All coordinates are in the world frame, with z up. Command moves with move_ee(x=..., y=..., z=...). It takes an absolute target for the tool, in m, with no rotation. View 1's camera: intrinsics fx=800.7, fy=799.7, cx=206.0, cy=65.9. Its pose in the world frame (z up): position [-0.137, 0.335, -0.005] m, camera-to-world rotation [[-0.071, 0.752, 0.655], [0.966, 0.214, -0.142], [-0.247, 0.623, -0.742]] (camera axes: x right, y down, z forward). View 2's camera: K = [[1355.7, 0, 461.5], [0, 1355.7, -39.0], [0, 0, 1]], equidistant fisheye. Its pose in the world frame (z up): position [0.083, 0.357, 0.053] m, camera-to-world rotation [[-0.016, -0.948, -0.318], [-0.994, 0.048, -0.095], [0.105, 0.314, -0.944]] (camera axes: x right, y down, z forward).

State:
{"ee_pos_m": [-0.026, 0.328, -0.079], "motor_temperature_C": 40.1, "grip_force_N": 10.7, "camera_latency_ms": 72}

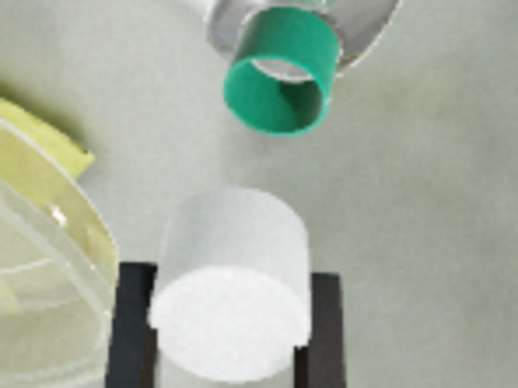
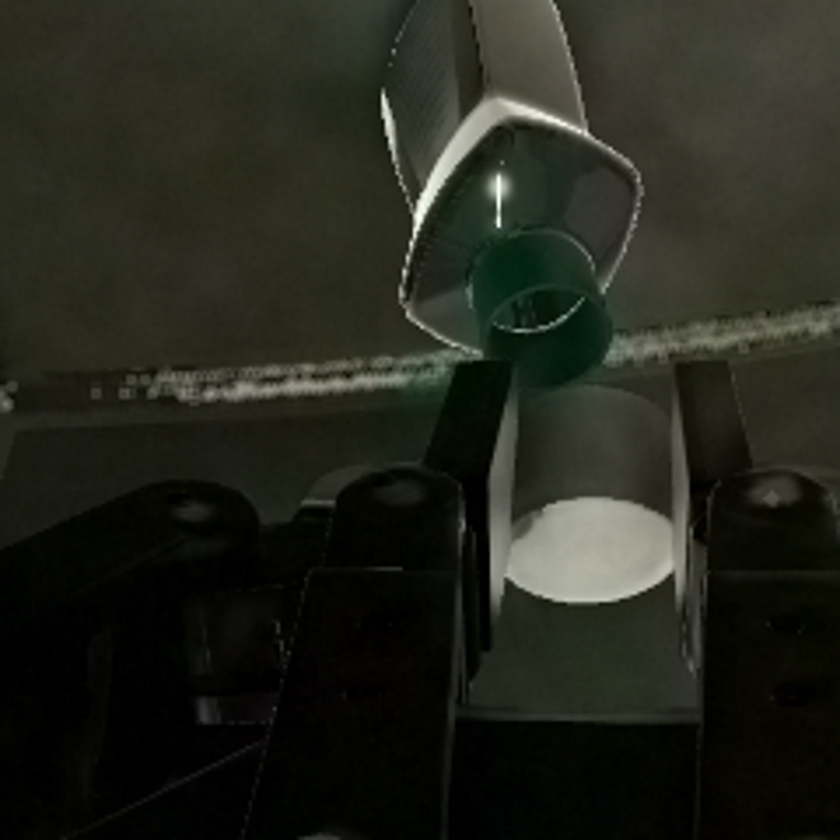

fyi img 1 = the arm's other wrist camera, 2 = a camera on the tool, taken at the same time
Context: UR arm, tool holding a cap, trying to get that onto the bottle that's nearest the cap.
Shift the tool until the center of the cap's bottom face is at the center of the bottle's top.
move_ee(x=-0.030, y=0.328, z=-0.110)
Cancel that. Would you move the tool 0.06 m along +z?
move_ee(x=-0.026, y=0.328, z=-0.019)
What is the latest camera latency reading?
72 ms
